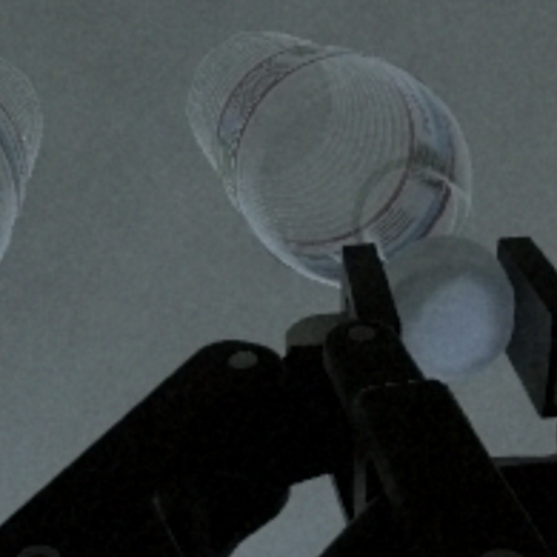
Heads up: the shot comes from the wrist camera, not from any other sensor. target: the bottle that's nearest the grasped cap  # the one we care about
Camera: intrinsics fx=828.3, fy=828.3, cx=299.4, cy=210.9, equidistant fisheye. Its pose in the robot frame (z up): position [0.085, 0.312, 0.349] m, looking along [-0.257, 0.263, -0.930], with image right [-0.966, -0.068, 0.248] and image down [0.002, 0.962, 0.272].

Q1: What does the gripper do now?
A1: Swing the grasped cap's tail end 12.6° right and 4.3° up in the image, pivoting on its leading end. Move the grasped cap 1.9 mm right and 10.8 mm up in the image. Then slide it straight on.
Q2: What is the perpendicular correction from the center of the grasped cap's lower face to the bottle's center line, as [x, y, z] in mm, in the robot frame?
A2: [-1.1, -11.0, 0.0]
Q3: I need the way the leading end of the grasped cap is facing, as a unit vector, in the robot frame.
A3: [-0.21, -0.09, -0.97]
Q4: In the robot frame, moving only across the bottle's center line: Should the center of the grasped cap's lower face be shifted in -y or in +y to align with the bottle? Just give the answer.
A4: -y
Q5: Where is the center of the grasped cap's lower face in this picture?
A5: (439, 297)
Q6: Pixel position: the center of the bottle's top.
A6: (428, 230)
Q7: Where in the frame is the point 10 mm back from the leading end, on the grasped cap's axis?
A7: (448, 320)
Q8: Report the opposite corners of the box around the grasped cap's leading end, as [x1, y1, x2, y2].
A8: [371, 233, 506, 357]
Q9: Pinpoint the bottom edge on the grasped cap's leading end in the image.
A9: (434, 357)
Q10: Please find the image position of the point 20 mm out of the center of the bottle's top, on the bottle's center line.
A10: (468, 260)
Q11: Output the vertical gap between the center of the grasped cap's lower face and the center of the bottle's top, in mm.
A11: 11.7 mm
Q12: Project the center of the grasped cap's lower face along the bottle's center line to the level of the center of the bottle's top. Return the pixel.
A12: (418, 278)
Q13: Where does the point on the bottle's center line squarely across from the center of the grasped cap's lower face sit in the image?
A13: (451, 247)
